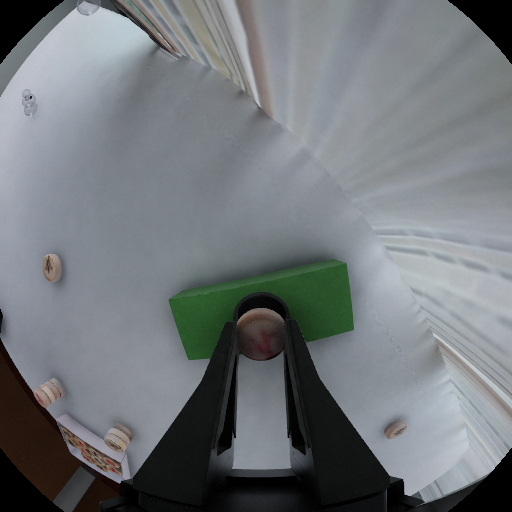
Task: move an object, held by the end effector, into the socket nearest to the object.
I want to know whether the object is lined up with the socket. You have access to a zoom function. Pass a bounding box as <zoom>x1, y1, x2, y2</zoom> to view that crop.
<zoom>210, 270, 310, 370</zoom>
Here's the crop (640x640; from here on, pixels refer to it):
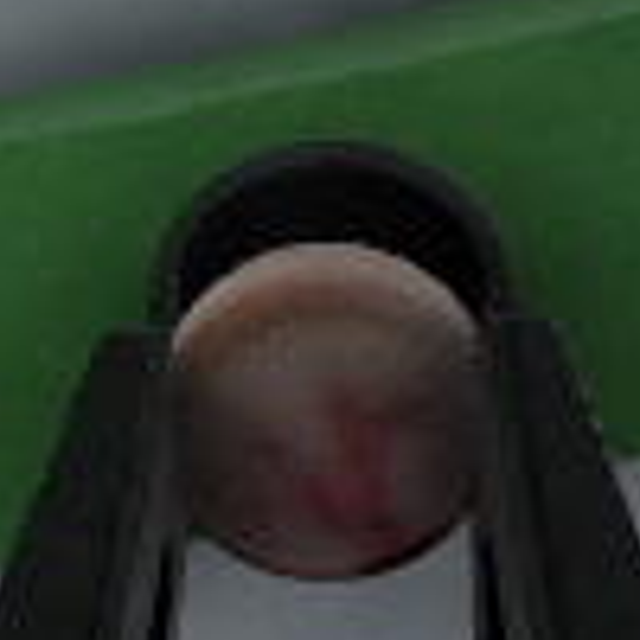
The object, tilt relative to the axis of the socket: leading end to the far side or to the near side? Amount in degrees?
4° to the far side
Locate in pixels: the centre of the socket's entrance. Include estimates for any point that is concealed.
(330, 316)
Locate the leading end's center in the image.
(327, 392)
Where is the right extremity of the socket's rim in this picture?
(492, 322)
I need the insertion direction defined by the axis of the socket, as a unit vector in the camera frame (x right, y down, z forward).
[0.04, -0.09, 0.99]
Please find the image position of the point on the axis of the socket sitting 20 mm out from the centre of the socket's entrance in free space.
(325, 414)
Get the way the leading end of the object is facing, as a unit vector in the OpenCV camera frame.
[0.03, -0.03, 1.00]
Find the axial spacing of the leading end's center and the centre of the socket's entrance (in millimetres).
11.9
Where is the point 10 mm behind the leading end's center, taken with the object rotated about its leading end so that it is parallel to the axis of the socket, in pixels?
(324, 447)
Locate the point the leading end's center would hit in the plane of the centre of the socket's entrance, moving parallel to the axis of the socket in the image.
(330, 335)
